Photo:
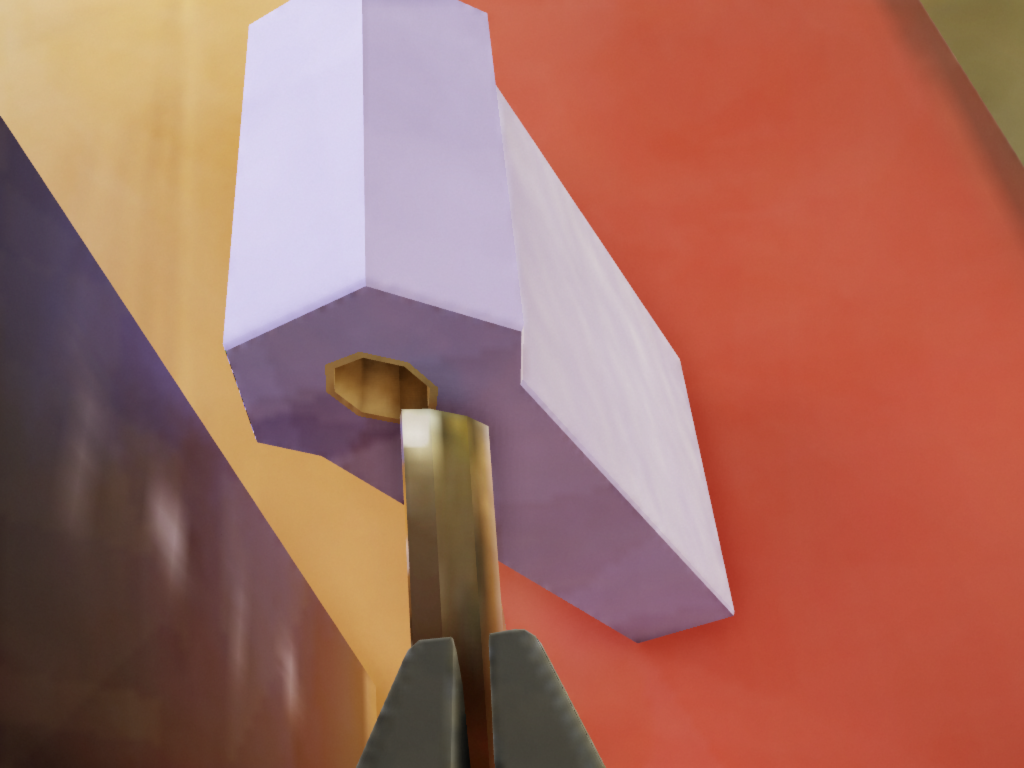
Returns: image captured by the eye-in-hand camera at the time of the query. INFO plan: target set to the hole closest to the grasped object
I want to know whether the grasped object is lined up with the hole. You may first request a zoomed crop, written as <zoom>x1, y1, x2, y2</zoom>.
<zoom>240, 240, 690, 690</zoom>
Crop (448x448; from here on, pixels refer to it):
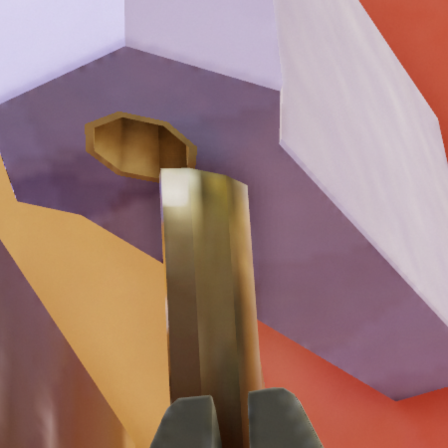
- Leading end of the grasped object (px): (202, 174)
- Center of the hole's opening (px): (141, 149)
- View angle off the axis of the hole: 55°
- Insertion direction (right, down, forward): [-0.09, -0.81, 0.57]
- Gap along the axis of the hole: 2.9 mm
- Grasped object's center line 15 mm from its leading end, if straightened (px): (212, 333)
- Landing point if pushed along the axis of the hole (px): (201, 146)
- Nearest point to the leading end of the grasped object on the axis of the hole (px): (142, 177)
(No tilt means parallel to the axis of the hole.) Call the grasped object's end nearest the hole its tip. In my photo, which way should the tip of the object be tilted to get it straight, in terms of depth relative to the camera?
Away from the camera
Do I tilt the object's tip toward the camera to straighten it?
No.
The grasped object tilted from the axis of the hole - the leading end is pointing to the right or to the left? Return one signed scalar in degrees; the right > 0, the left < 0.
-1
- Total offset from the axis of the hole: 5.2 mm
